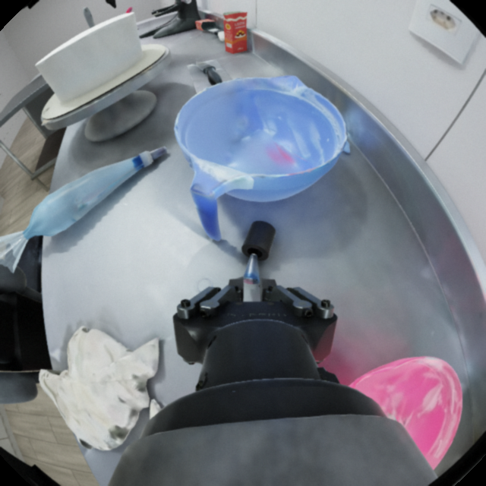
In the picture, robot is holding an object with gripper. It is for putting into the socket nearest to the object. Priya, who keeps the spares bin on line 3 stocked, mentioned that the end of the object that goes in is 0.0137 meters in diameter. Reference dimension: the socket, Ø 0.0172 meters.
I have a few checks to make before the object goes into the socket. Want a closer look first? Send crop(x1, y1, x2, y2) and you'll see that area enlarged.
crop(180, 220, 280, 320)
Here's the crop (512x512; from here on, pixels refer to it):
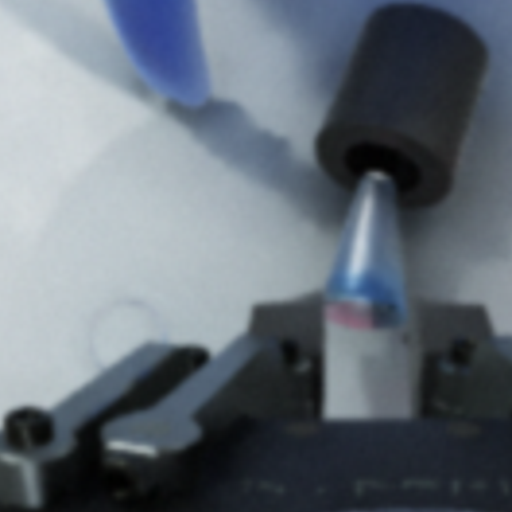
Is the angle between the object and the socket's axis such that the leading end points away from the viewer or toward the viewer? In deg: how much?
toward, 6 degrees
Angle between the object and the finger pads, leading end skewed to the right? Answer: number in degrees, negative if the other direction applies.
6
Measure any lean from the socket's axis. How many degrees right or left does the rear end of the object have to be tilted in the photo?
12° left.
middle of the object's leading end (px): [378, 174]
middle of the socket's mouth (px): [382, 168]
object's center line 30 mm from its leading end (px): [363, 312]
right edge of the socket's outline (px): [421, 182]
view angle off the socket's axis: 59 degrees
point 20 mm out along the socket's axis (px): [353, 249]
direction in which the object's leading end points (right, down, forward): [0.12, -0.88, 0.46]
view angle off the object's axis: 65 degrees
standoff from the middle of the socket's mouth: 1.7 mm
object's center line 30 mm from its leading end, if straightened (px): [333, 299]
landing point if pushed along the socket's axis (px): [380, 167]
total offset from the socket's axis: 0.3 mm
